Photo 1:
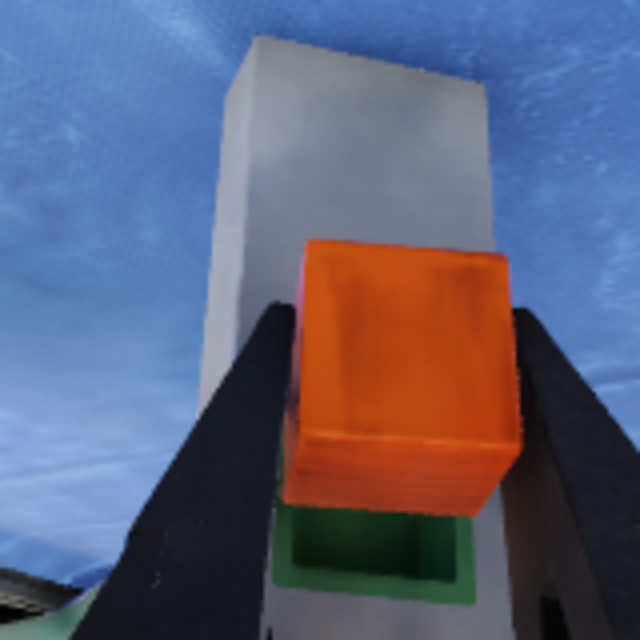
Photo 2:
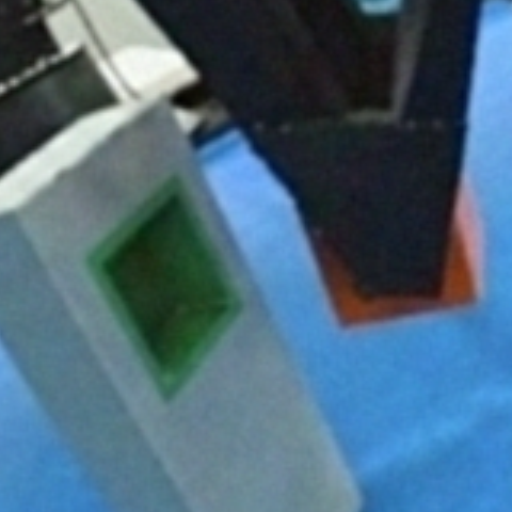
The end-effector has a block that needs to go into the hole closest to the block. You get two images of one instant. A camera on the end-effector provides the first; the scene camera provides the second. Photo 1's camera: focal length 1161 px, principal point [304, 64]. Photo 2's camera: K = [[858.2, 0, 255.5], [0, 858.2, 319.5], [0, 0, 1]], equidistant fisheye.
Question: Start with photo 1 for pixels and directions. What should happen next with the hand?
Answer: Tilt the block's back end 13 deg right and 4 deg down in the image, pivoting on its leading end. Shift the block 10.4 mm right and 1.0 mm down in the image. Then guide it straight in.
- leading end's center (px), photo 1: [380, 416]
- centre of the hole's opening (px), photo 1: [375, 485]
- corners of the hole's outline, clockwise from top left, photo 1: [298, 390], [451, 413], [457, 583], [291, 565]
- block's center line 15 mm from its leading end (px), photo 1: [397, 371]
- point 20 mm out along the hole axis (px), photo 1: [425, 449]
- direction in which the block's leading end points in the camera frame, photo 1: [-0.09, 0.61, 0.78]
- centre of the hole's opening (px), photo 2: [172, 285]
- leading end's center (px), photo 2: [328, 234]
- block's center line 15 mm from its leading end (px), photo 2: [410, 216]
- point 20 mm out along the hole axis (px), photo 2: [259, 270]
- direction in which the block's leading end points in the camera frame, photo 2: [-0.91, 0.18, 0.38]
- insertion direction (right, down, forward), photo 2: [-0.81, 0.10, 0.57]
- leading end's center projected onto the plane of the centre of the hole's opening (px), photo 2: [199, 258]
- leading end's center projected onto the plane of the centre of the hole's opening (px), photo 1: [312, 473]
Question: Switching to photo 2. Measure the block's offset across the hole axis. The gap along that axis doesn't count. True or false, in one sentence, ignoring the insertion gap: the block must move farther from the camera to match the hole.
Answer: False, it must not move farther from the camera.
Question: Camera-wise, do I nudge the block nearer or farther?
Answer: nearer
